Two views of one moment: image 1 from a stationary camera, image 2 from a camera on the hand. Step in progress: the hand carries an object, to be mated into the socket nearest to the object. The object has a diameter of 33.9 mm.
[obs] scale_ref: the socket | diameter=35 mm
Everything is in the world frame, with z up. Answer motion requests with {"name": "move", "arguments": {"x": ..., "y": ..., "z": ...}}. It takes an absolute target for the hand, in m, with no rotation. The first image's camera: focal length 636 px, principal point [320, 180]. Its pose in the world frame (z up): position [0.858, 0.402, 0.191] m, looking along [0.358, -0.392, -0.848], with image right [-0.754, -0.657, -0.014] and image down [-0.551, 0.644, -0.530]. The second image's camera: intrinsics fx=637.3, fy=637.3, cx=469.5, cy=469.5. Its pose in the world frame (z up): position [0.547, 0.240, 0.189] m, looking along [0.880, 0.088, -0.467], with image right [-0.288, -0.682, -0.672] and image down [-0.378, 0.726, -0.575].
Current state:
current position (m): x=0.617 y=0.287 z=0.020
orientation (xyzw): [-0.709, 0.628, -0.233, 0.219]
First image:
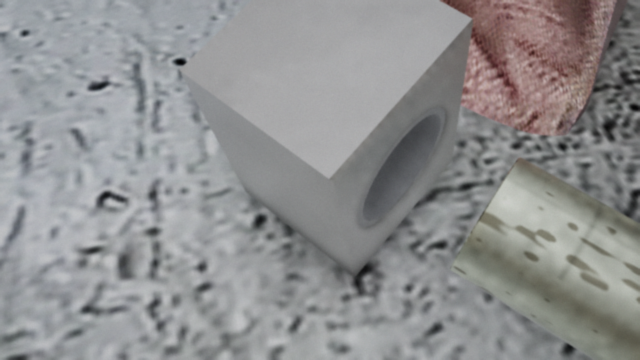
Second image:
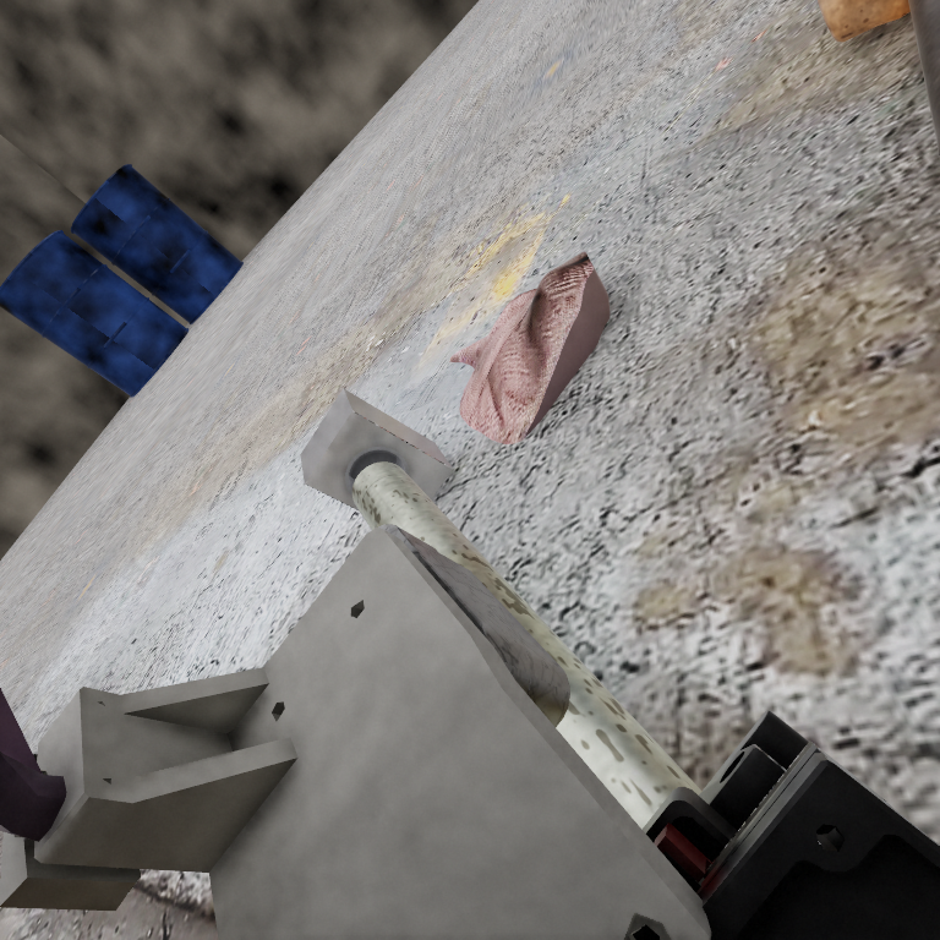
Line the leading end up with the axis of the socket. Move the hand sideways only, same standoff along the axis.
{"name": "move", "arguments": {"x": 0.617, "y": 0.288, "z": 0.017}}
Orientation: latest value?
[-0.709, 0.628, -0.233, 0.219]
